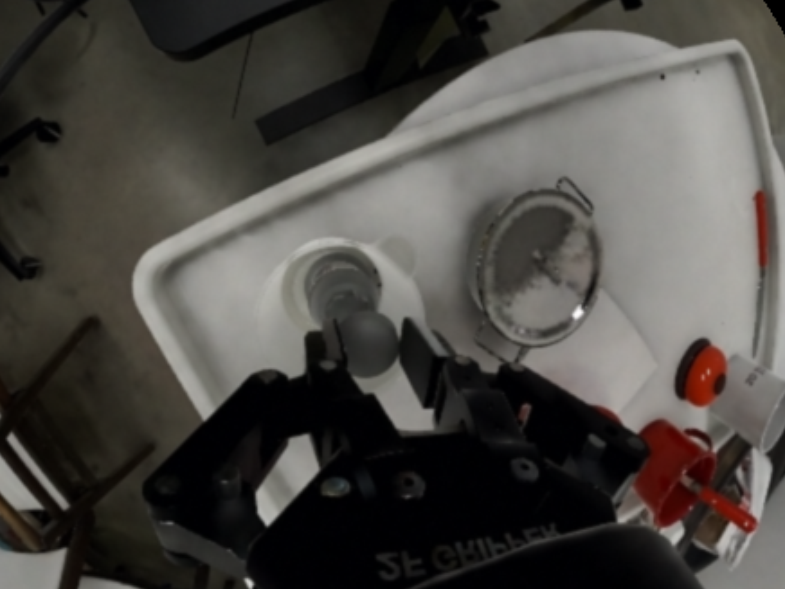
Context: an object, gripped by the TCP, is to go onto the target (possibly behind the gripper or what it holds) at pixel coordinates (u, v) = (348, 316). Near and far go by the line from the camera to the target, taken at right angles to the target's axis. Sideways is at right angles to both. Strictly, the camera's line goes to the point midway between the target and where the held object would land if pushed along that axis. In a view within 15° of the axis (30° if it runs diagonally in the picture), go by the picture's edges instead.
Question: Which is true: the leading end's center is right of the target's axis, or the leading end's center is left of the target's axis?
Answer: right
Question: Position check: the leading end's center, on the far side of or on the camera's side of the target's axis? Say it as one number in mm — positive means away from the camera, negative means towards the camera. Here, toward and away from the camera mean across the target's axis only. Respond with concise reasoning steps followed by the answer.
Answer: Leading end at (365, 342), target at (348, 316)
Gap along the axis ≈ 25.2 mm
Pushed straight on, it lands at (358, 324)
Its miss has a component of 11.4 px away from the camera
Scale that way ≈ 1.91 px/mm
Offset = 11.4 / 1.91 = 6.0 mm
Final answer: 6.0
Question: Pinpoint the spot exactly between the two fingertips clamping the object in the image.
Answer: (368, 339)
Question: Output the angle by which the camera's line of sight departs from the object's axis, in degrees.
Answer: 29 degrees
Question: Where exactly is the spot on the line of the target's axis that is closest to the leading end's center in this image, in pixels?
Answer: (353, 332)
